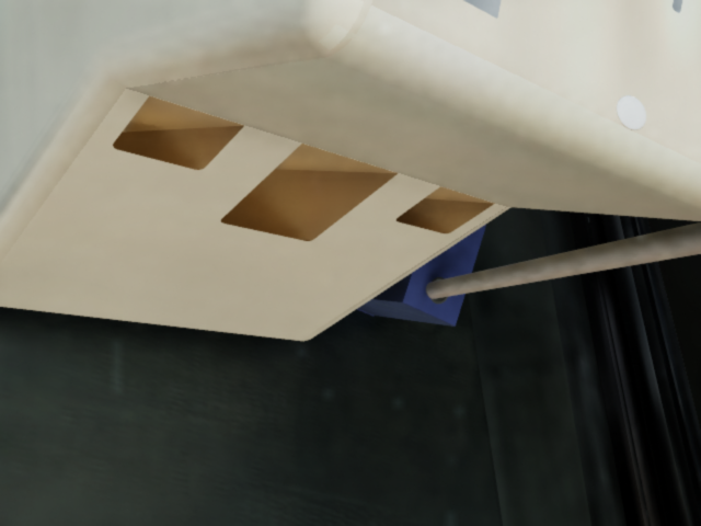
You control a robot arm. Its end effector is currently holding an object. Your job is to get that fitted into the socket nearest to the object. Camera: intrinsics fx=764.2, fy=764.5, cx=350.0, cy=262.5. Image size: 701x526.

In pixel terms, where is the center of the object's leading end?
(429, 291)
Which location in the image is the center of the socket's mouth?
(439, 290)
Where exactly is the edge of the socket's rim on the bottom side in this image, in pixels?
(438, 302)
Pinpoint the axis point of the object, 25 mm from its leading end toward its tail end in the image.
(524, 272)
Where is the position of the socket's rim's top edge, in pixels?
(440, 279)
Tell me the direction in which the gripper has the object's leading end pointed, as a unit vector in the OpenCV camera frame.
[-0.63, 0.17, 0.76]
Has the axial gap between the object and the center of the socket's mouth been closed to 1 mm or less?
Yes
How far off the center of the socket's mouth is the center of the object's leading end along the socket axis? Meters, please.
0.000 m
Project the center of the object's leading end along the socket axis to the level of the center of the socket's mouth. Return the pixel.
(428, 290)
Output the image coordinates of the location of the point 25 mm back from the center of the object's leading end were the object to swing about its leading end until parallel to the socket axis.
(515, 297)
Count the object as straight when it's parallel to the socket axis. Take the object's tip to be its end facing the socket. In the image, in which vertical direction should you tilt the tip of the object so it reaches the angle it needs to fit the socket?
Up
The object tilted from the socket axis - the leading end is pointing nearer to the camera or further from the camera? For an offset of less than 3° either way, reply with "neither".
Nearer
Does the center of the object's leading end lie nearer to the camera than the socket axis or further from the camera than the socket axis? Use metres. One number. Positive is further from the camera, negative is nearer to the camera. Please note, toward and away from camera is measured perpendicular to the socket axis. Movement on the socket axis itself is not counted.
-0.003
